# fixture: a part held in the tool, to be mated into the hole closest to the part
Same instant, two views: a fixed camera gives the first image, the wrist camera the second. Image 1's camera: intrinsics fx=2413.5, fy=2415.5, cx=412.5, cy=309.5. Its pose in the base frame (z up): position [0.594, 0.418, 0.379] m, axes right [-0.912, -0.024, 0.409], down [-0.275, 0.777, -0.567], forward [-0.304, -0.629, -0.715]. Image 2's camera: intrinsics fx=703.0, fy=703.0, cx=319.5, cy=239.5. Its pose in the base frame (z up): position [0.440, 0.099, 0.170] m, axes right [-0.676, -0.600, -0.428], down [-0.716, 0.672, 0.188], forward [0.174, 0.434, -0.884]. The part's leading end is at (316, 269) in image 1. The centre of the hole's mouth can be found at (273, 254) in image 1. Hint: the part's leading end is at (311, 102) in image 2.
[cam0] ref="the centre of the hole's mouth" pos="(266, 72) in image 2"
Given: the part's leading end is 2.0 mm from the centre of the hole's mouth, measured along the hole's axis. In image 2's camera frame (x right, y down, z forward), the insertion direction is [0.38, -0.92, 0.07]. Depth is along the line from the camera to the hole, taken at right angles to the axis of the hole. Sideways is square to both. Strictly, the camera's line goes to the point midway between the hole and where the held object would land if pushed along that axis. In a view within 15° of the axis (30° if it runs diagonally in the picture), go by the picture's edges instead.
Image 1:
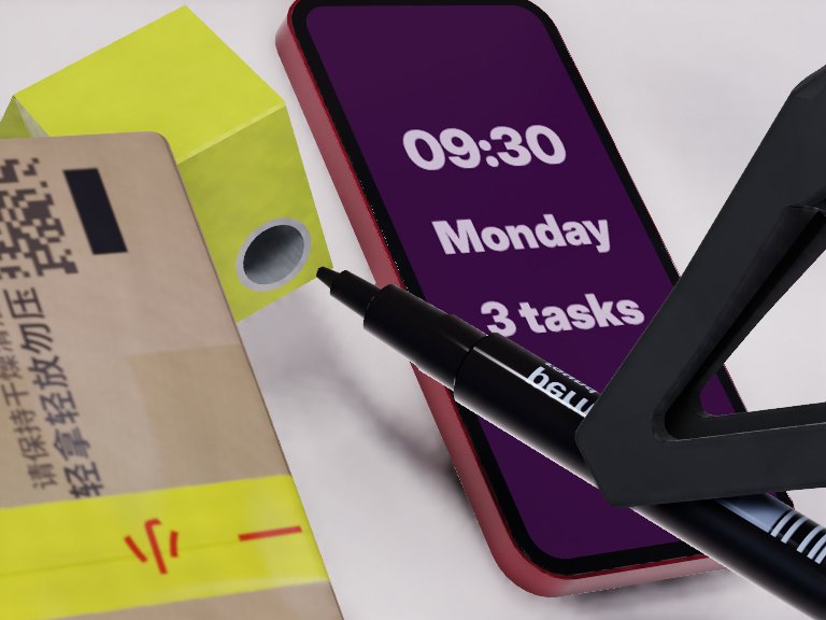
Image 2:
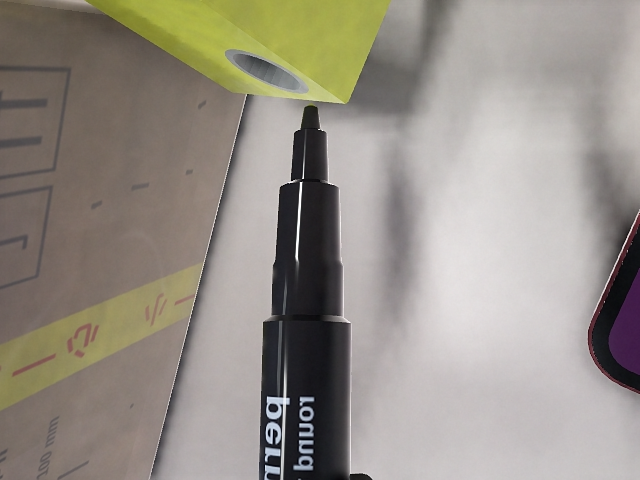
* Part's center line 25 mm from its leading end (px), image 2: (308, 248)

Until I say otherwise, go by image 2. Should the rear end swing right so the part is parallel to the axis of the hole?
No

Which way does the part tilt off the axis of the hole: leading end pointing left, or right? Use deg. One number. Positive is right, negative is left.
-21
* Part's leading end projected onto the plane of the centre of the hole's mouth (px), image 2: (315, 92)
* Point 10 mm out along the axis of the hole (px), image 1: (300, 283)
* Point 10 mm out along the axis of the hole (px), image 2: (243, 125)
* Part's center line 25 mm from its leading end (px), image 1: (424, 335)
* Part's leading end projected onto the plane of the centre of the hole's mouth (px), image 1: (310, 263)

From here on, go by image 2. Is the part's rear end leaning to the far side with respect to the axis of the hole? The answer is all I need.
No

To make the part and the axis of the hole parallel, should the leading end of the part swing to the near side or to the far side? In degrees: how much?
9 degrees to the near side

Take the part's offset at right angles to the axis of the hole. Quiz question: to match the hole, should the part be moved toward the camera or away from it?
Away from it

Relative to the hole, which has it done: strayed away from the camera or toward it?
toward
